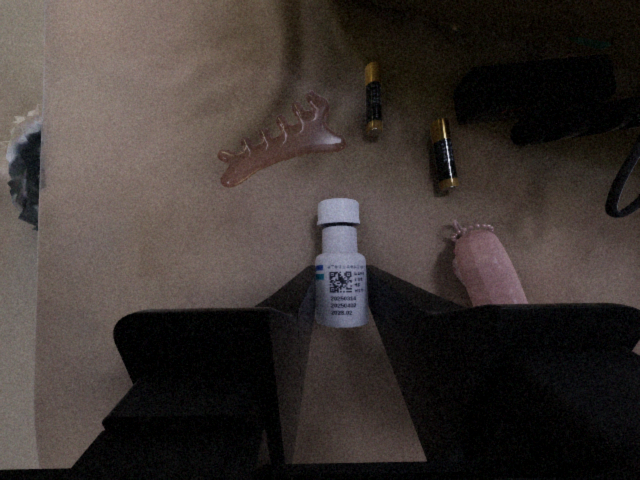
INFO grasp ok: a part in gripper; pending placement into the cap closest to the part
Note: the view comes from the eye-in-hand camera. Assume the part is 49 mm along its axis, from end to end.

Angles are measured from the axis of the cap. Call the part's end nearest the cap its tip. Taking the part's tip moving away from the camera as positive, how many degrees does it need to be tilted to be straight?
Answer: -9°
